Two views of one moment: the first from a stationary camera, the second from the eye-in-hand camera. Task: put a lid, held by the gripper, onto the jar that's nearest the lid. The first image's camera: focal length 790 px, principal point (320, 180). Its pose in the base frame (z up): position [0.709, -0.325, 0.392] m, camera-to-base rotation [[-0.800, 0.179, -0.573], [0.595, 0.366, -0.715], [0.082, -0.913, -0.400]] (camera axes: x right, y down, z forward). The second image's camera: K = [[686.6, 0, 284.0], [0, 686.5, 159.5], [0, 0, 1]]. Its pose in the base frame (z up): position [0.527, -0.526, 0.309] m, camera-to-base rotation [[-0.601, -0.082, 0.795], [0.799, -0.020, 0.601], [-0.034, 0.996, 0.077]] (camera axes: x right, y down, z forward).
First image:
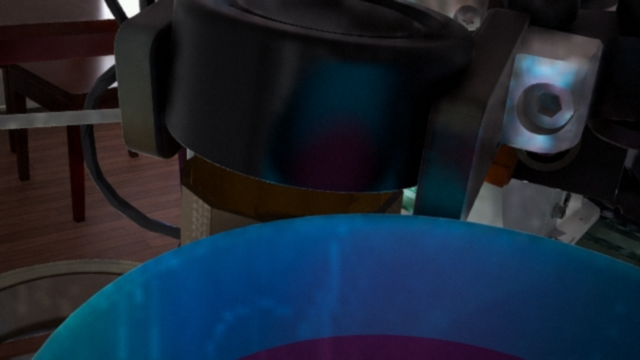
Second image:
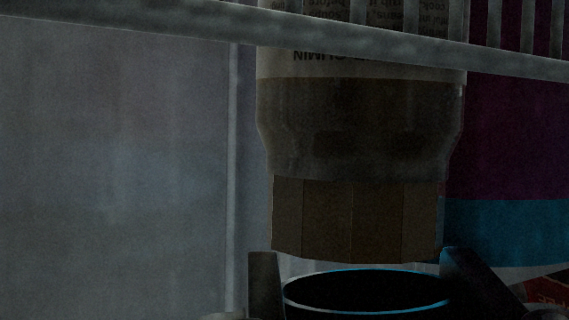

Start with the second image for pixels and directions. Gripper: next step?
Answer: Tilt the lid's tail end 4 degrees to the left, pivoting on its leading end. Shift the lid 3.3 mm to the left and 8.5 mm nearer to the camera. Then guide it straight on.
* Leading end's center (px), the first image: (308, 132)
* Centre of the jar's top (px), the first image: (293, 175)
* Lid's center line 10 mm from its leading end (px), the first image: (318, 70)
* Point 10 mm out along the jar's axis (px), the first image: (297, 120)
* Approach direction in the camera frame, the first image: [-0.08, 0.91, 0.40]
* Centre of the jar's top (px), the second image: (353, 246)
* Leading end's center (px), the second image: (366, 288)
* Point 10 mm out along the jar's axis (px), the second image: (352, 291)
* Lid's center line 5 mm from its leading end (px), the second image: (367, 309)
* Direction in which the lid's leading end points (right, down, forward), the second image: [-0.04, -1.00, -0.06]
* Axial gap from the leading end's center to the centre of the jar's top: 11.3 mm
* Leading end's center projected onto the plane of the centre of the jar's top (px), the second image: (368, 239)
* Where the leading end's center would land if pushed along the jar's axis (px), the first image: (303, 198)
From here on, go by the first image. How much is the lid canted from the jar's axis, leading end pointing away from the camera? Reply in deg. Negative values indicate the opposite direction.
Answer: 0
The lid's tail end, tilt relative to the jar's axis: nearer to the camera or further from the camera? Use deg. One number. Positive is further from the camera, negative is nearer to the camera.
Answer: 0
